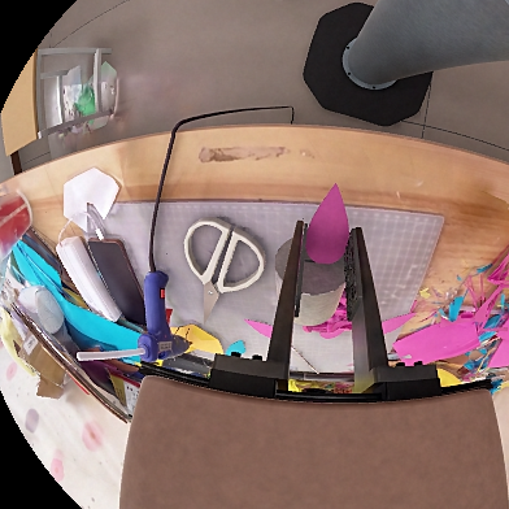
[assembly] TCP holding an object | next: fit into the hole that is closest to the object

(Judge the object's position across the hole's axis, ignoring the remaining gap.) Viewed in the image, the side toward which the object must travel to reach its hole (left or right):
Left
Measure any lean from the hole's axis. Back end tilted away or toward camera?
away
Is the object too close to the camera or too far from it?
Too close
